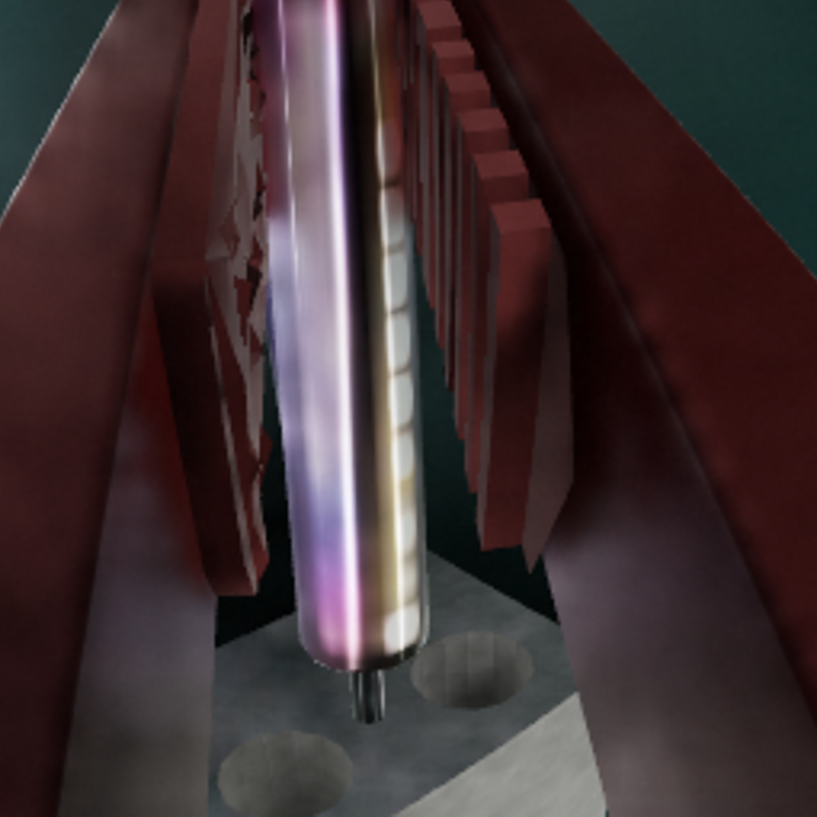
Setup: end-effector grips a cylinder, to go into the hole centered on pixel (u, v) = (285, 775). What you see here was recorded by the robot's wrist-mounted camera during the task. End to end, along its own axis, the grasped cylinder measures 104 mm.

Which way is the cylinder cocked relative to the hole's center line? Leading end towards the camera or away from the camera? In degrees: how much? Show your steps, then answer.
Leading end at [368, 716]
50 mm back along its center line: [336, 233]
If it were straight, that would be at [326, 248]
The difference has a component of 16.1 px away from the camera
At about 4.48 px/mm, that's 16.1 / 4.48 = 3.6 mm
Its back end leans asin(3.6 / 50) = 4° that way, so its leading end points towards the camera
Answer: towards, 4 degrees
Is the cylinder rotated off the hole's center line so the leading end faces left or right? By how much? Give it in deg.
left, 1 degree
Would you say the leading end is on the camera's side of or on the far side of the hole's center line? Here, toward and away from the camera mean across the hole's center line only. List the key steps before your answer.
Leading end at [368, 716], hole at [285, 775]
Gap along the axis ≈ 5.5 mm
Pushed straight in, it lands at [371, 750]
Its miss has a component of 15.1 px away from the camera
Scale that way ≈ 7.13 px/mm
Offset = 15.1 / 7.13 = 2.1 mm
Answer: far side
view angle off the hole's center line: 40 degrees
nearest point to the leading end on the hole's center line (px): [279, 741]
